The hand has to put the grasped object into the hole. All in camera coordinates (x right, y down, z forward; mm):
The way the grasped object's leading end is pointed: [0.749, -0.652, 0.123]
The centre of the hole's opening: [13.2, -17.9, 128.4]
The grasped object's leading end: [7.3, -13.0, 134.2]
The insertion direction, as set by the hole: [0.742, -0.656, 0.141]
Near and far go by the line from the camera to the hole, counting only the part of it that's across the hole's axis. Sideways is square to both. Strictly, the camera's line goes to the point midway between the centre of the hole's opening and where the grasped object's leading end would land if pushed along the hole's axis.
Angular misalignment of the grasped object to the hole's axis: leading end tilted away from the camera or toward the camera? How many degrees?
Toward, 1 deg
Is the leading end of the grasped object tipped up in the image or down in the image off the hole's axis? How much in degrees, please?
0 deg
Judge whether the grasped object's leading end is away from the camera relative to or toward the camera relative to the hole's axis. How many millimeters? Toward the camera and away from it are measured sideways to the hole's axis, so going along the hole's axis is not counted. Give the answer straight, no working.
Away, 6.9 mm
